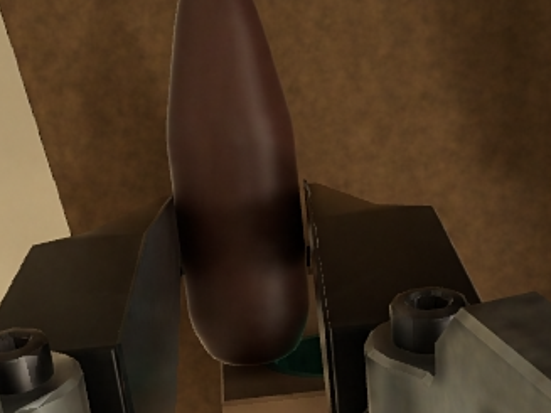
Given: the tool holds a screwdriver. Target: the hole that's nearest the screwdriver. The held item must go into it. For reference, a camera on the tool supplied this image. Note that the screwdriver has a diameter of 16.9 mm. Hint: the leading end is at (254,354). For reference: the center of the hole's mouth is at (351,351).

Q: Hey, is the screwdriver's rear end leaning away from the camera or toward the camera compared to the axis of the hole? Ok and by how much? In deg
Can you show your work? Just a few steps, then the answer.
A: If it were straight, the screwdriver would be seen about 75° from end-on
It's seen about 72° from end-on
Its rear end leans 75 - 72 = 3° toward the camera, so its leading end points away from the camera
Final answer: toward, 3 degrees

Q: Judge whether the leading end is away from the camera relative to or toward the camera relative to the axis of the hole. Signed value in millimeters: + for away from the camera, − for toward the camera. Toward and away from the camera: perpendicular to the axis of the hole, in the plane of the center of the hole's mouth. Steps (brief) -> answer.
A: Leading end at (254,354), hole at (351,351)
Gap along the axis ≈ 0.5 mm
Pushed straight in, it lands at (255,358)
Its miss has a component of 1.8 px away from the camera
Scale that way ≈ 1.87 px/mm
Offset = 1.8 / 1.87 = 1.0 mm
Final answer: 1.0
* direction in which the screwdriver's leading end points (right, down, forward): [0.11, 0.97, 0.24]
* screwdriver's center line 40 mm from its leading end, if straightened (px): (224,65)
